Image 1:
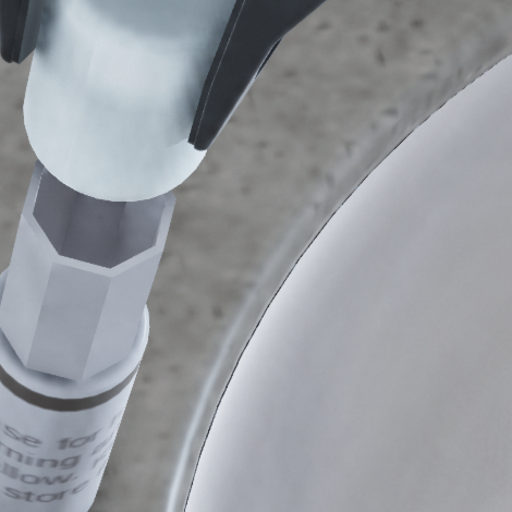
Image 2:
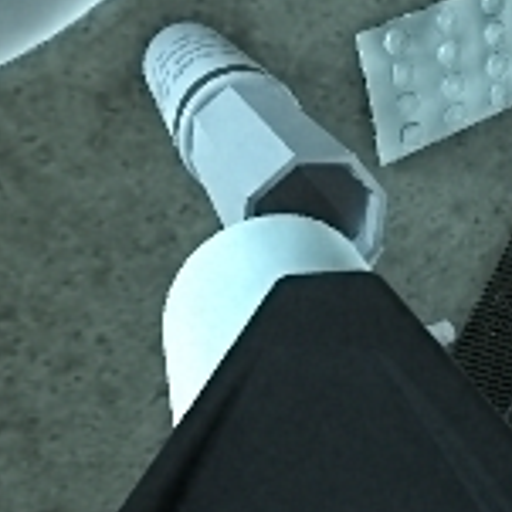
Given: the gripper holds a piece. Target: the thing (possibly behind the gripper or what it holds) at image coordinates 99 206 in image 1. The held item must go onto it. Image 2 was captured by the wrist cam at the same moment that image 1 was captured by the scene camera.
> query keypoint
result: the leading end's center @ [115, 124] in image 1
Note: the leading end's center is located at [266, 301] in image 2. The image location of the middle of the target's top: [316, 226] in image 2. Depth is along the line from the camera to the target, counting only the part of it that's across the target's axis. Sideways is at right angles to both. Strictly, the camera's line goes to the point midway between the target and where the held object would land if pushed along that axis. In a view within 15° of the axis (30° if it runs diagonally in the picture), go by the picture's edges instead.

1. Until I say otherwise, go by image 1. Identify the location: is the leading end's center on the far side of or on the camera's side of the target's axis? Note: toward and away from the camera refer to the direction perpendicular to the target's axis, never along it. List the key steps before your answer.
Image 1: leading end at [115, 124], target at [99, 206]
Image 2: leading end at [266, 301], target at [316, 226]
Let g be the gap along the axis, d the offset away from image 1's camera, and s the offset to the right in image 1
s ≈ -0.9 mm
In image 1 it looks 13.0 mm out along the axis: 0.44 g + 0.9 d = 13.0
In image 2 it looks 3.7 mm out along the axis: 0.55 g + 0.04 d - 0.84 s = 3.7
Solving: g = 4.5 mm, d = 12.3 mm
Answer: Far side
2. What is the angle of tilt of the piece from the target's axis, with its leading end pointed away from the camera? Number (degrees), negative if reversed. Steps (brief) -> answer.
Leading end at [115, 124]
30 mm back along its center line: [142, 24]
If it were straight, that would be at [140, 36]
The difference has a component of 12.3 px away from the camera
At about 5.82 px/mm, that's 12.3 / 5.82 = 2.1 mm
Its rear end leans asin(2.1 / 30) = 4° that way, so its leading end points towards the camera
Answer: -4
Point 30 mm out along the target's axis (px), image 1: [123, 121]
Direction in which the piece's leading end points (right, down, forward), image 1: [-0.18, 0.47, 0.86]
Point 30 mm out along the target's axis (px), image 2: [411, 346]
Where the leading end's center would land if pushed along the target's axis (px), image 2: [258, 285]
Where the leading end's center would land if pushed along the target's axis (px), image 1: [112, 137]
